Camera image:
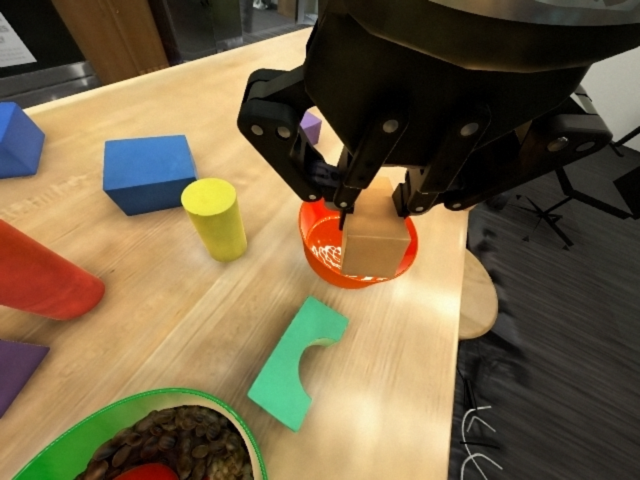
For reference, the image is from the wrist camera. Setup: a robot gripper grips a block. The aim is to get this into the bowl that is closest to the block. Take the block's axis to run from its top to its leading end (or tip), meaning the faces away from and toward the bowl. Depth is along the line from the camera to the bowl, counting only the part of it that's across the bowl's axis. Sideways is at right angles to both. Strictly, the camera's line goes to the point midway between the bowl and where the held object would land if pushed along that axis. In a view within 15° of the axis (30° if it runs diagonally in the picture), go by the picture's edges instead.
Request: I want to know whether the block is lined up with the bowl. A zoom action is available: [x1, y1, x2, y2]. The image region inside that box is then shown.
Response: [160, 110, 470, 420]
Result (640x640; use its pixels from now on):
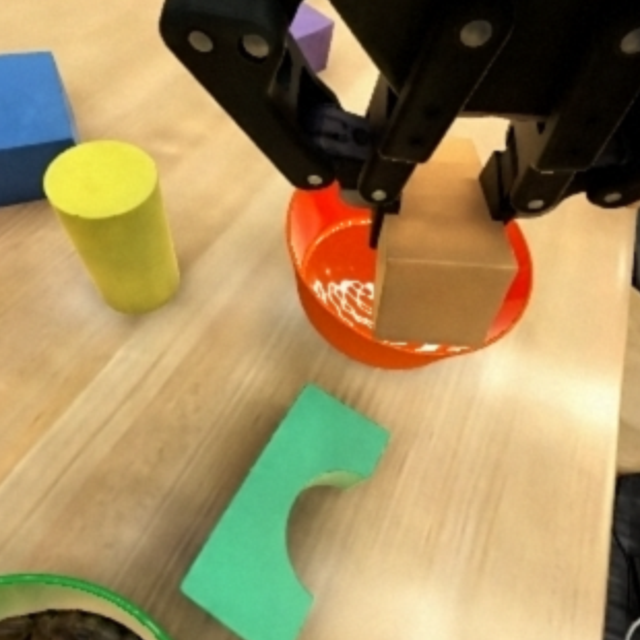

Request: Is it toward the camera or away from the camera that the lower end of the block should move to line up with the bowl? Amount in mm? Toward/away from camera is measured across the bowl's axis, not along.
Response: away, 27.4 mm

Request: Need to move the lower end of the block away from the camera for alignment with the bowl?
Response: yes

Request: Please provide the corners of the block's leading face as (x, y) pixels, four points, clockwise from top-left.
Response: [371, 210], [451, 215], [481, 349], [372, 341]

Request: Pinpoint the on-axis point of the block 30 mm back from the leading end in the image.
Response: [432, 209]

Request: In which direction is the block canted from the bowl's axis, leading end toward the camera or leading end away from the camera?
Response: toward

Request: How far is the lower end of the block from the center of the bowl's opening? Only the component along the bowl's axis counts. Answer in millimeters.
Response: 13.5 mm

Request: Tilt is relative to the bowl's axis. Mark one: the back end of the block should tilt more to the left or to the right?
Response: right

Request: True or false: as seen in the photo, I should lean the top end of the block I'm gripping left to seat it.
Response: False

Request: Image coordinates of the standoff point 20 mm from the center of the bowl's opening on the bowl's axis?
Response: [428, 207]

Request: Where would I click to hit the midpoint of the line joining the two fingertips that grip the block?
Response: [423, 230]

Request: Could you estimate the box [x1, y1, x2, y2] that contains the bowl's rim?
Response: [291, 149, 529, 350]

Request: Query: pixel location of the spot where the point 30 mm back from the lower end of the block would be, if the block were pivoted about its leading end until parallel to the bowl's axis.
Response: [447, 222]

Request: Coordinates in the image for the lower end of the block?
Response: [417, 268]

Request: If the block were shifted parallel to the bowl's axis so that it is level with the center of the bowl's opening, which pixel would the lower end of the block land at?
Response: [406, 285]

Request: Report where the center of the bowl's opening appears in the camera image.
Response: [413, 235]
